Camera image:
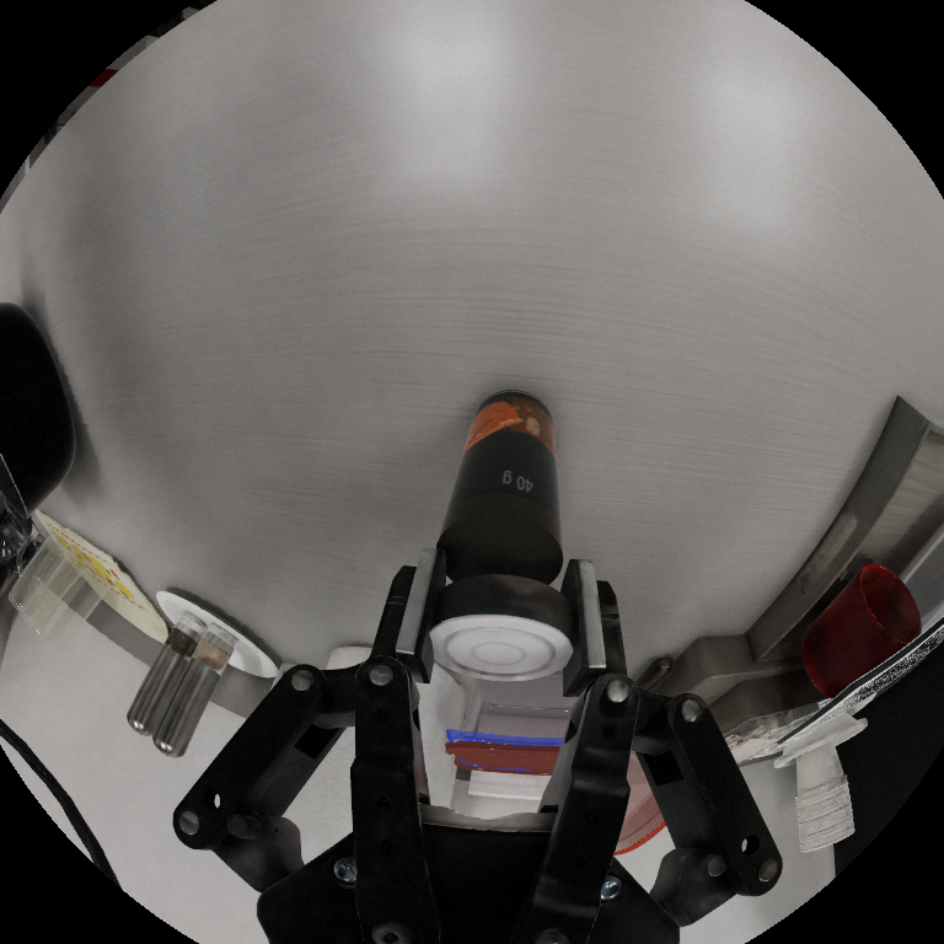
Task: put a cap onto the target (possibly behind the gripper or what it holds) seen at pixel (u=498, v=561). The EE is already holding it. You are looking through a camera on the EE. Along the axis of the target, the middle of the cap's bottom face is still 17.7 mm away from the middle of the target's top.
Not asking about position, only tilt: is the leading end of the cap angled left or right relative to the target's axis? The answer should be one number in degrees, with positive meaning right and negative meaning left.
-0.9
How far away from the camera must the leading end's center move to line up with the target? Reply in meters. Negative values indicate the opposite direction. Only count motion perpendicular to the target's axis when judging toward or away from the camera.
-0.004
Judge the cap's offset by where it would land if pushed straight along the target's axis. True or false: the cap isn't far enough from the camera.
False
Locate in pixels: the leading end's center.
(502, 615)
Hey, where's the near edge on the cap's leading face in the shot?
(507, 574)
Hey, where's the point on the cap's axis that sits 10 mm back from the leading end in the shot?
(499, 646)
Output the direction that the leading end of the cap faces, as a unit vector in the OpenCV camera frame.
[0.12, -0.60, 0.79]
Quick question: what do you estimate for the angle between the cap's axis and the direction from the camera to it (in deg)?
59.2 degrees
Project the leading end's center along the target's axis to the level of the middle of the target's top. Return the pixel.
(506, 569)
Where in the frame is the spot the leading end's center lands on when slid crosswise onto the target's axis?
(493, 608)
